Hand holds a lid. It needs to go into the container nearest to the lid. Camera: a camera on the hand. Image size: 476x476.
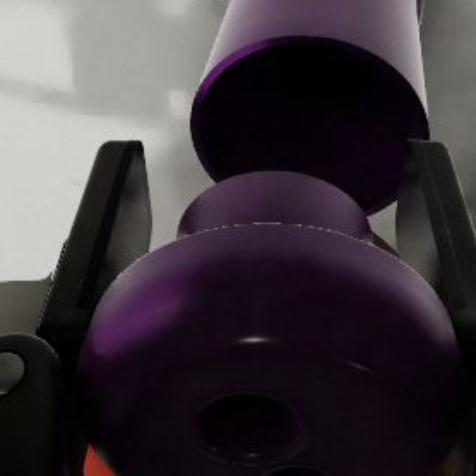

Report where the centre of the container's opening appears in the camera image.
x=307, y=138

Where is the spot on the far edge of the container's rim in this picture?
x=295, y=218

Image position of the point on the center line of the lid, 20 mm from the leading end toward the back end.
x=271, y=370

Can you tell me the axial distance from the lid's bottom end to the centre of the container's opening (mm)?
25.0

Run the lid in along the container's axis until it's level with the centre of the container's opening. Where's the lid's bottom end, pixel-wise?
x=291, y=138

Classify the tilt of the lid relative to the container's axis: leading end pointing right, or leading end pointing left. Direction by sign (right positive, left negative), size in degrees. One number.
-6

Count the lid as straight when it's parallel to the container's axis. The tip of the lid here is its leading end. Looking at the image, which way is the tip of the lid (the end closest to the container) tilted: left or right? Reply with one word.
left

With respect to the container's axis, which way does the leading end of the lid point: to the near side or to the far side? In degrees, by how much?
1° to the far side

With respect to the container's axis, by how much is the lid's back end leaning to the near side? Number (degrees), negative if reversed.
1
